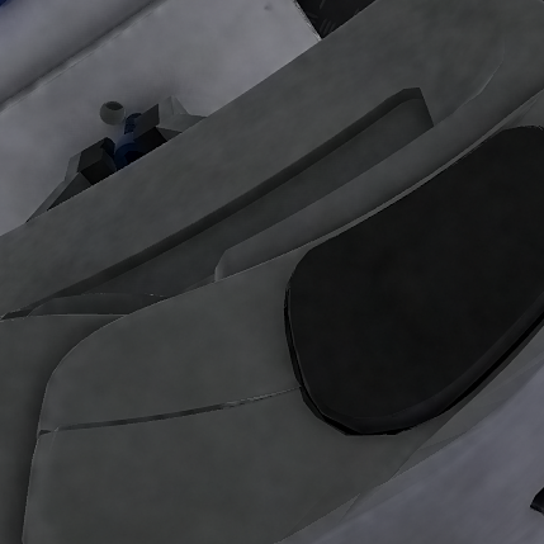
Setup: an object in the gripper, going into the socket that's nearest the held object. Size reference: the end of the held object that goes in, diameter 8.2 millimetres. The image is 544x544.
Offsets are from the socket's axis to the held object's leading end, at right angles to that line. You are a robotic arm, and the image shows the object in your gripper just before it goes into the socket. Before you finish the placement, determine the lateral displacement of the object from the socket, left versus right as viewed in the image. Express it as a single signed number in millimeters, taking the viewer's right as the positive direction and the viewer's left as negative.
+9 mm
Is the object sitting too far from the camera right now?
Yes
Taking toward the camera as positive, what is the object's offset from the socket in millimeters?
-2 mm
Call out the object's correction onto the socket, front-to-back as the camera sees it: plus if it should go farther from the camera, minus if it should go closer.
-2 mm
